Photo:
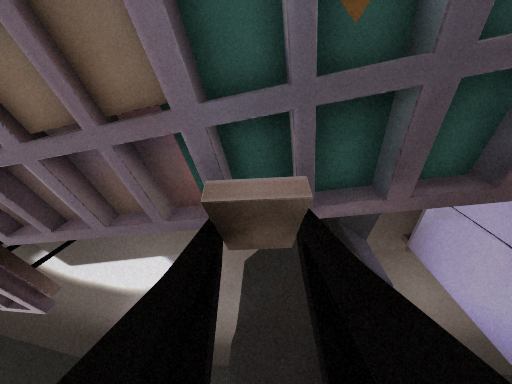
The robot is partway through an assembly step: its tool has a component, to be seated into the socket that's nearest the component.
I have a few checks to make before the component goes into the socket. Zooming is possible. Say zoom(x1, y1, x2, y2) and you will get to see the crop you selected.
zoom(120, 20, 380, 280)
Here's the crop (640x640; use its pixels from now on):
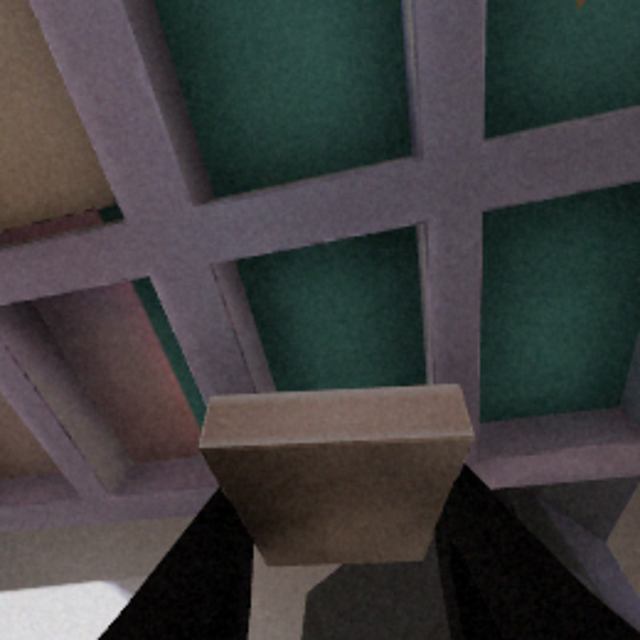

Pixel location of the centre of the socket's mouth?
(340, 377)

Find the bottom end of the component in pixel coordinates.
(339, 474)

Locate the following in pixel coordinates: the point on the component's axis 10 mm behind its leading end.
(341, 521)

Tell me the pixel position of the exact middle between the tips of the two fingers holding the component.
(339, 486)

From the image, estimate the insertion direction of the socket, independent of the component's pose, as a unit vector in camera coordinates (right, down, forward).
[0.06, -0.58, 0.82]

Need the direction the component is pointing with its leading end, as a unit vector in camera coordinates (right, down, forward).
[-0.02, -0.80, 0.59]

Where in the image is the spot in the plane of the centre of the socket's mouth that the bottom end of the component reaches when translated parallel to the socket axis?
(343, 419)

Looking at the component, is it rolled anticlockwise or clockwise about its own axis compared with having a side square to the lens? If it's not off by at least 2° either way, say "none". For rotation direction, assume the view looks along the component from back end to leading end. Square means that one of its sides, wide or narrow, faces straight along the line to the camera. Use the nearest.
none

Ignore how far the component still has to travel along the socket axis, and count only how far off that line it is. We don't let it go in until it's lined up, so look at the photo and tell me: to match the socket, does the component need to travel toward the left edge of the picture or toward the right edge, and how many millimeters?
Toward the left edge, 1 mm

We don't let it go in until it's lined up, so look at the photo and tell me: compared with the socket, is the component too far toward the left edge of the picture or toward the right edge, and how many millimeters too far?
Toward the right edge, 1 mm

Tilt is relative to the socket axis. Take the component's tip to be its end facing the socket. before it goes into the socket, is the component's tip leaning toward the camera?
yes

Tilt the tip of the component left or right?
Right

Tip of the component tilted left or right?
Left

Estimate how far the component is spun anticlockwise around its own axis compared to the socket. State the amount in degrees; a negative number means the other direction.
-8

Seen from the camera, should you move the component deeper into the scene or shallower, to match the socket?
Shallower

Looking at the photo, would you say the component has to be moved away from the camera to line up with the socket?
No
